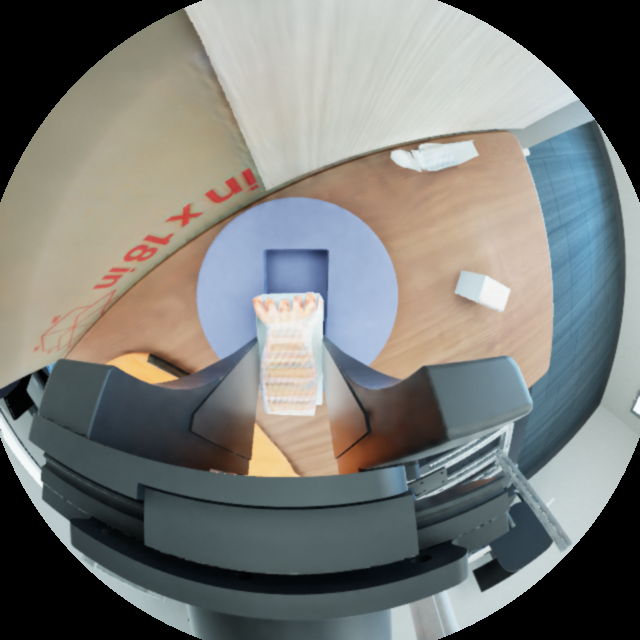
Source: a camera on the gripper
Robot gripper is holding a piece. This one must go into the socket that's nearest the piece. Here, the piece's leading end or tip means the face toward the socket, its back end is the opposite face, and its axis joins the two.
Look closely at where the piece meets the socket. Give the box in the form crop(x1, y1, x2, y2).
crop(160, 220, 430, 490)
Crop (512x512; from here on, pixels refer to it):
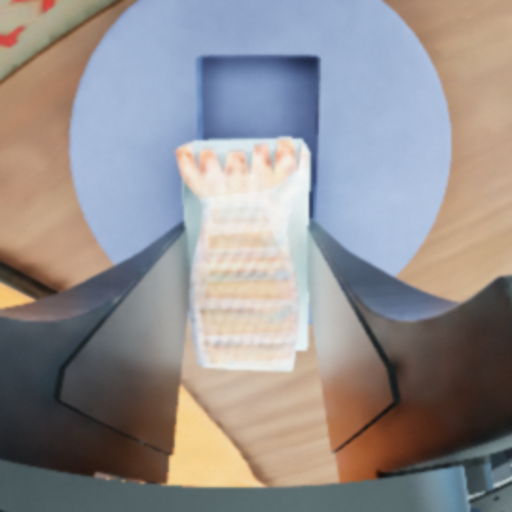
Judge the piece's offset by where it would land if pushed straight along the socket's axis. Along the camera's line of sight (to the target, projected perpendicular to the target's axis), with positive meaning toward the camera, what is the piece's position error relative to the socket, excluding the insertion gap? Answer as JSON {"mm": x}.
{"mm": -26}
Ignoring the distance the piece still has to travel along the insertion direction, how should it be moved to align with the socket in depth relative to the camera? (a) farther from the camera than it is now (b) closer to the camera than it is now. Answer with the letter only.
b
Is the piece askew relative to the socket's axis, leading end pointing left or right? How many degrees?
1° left
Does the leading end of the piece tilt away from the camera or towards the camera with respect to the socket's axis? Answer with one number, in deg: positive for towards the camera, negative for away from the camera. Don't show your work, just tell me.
-3
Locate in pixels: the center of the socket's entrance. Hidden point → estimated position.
(257, 162)
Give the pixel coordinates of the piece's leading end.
(250, 236)
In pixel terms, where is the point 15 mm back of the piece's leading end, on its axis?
(248, 252)
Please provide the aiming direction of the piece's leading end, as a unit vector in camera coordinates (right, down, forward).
[-0.08, -0.25, 0.96]
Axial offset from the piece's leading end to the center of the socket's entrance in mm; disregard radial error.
Unclear from nearly end-on: roughly 0 to 11 mm. A look from the side would settle it.
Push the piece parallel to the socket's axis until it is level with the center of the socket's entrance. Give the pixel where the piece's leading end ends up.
(250, 232)
